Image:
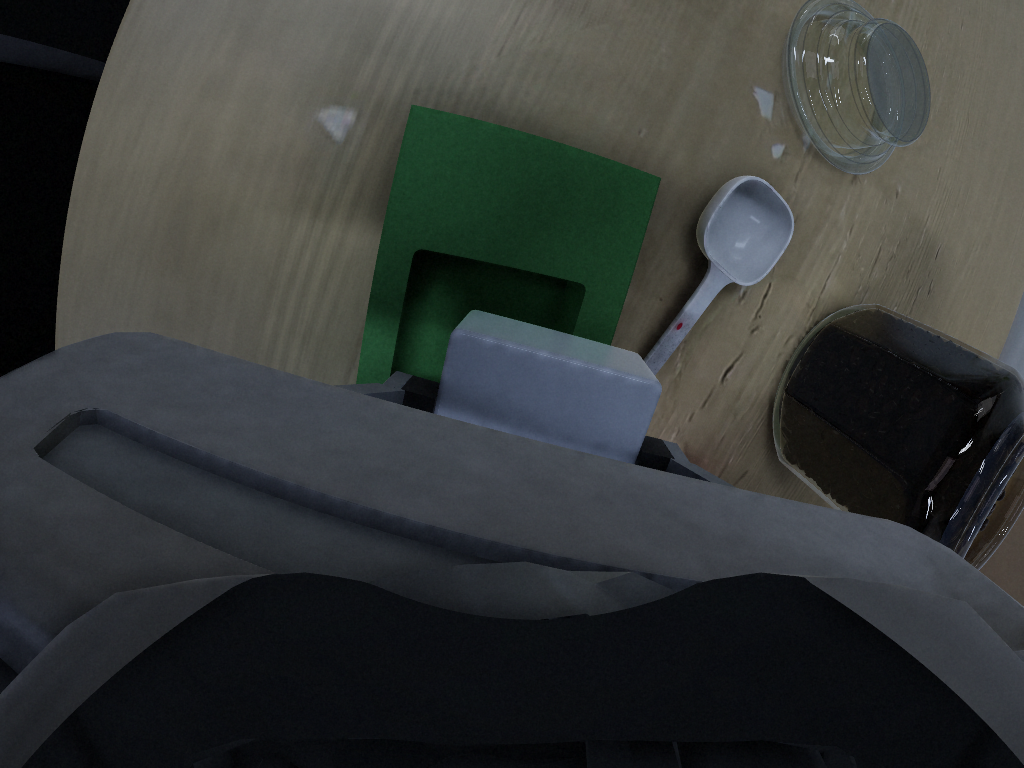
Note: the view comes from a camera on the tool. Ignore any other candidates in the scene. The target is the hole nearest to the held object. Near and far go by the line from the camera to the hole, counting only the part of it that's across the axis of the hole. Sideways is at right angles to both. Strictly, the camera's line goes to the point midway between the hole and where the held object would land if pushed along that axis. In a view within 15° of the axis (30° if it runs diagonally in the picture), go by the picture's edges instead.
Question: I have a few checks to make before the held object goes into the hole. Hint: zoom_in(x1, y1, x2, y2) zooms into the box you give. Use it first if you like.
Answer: zoom_in(270, 70, 760, 560)
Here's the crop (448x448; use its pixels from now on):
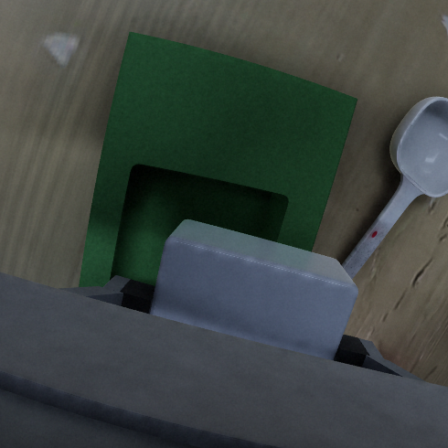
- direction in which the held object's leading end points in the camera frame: [0.06, -0.32, 0.95]
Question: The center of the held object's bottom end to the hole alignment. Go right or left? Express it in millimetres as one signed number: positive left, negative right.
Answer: +5
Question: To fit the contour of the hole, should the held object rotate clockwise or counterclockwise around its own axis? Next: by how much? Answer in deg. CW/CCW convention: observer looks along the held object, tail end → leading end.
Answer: 0°
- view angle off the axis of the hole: 23°
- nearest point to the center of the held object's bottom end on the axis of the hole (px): [202, 270]
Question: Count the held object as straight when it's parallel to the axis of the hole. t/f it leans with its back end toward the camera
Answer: true
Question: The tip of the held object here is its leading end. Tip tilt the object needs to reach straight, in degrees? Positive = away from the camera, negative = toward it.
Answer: -13°
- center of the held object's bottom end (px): [241, 313]
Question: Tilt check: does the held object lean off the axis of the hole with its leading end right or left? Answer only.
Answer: right
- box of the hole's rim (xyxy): [103, 162, 290, 334]
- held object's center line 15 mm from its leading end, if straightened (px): [253, 334]
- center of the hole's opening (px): [195, 256]
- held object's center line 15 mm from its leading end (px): [240, 330]
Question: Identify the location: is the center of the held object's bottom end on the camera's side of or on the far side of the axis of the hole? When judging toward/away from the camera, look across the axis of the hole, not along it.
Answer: far side
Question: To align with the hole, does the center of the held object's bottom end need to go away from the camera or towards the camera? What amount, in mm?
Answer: towards, 21 mm
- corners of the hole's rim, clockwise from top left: [132, 162], [290, 196], [248, 334], [103, 317]
